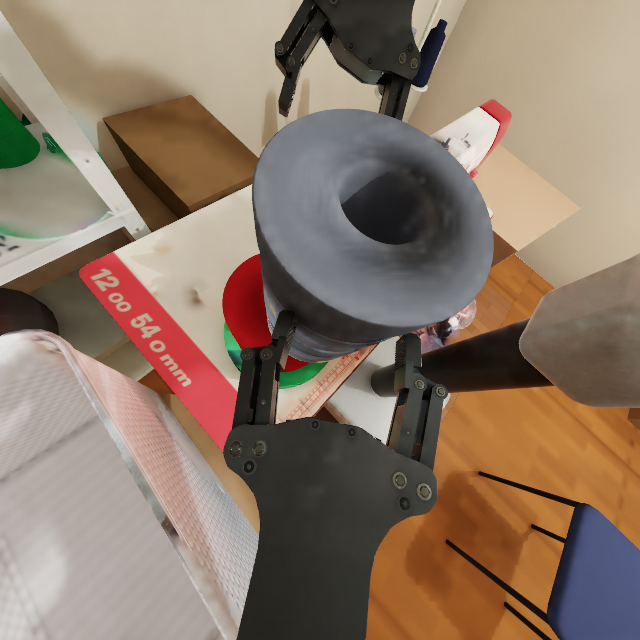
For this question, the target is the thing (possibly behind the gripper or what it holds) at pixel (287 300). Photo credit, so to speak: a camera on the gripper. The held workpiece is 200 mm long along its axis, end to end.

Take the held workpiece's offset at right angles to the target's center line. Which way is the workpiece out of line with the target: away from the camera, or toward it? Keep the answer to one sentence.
It is out of line toward the camera.
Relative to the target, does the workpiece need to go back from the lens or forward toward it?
Back from the lens, 19 mm.
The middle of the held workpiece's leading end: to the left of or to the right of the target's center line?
Right
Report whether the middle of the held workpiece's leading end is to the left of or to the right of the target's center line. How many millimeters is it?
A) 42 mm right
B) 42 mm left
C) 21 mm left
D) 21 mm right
A
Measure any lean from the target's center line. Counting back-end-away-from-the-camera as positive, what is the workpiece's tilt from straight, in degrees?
-5 degrees
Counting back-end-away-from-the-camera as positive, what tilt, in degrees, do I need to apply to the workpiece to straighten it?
5 degrees
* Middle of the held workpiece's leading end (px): (314, 316)
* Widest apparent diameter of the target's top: 123 px
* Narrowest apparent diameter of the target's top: 110 px
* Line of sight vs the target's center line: 25°
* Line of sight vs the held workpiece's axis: 19°
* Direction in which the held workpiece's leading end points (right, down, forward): [-0.20, 0.27, 0.94]
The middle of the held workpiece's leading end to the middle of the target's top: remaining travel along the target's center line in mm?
Can't tell exactly at this size: roughly 0 to 34 mm. A closer look would settle it.
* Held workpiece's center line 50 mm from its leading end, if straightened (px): (322, 299)
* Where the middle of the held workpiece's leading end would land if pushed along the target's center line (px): (312, 320)
